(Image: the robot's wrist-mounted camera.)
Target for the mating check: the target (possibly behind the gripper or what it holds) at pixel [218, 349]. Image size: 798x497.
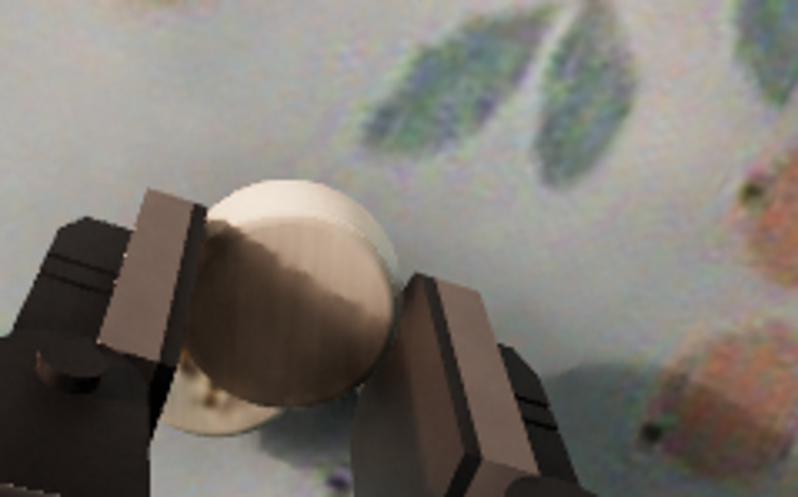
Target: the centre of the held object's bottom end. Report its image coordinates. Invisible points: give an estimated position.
(288, 274)

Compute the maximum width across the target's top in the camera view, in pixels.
201 px

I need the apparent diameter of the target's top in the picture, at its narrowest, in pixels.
184 px

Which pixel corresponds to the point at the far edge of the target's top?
(226, 441)

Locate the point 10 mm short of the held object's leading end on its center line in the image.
(288, 315)

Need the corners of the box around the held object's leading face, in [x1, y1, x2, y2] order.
[182, 176, 394, 367]

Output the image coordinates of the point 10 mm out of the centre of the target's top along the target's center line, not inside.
(218, 384)

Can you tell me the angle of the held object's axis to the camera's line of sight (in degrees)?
25.6°

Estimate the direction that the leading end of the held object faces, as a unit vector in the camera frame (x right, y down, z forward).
[0.01, -0.37, 0.93]

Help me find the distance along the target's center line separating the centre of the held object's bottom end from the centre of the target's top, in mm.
5 mm

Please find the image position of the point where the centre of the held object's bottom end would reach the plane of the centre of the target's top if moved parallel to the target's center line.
(285, 260)

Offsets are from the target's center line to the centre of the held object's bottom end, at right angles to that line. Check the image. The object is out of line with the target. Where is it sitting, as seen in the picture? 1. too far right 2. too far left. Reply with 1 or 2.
1

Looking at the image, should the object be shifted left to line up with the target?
Yes

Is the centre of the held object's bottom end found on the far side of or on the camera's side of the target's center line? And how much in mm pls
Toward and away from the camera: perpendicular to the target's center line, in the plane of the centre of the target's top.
Camera's side, 11 mm

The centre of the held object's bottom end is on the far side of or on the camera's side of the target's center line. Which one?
Camera's side

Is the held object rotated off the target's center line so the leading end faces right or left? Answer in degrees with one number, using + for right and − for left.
3.3

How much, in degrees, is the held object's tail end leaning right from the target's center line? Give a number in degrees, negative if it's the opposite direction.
-3.3

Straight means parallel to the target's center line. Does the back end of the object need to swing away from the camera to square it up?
No
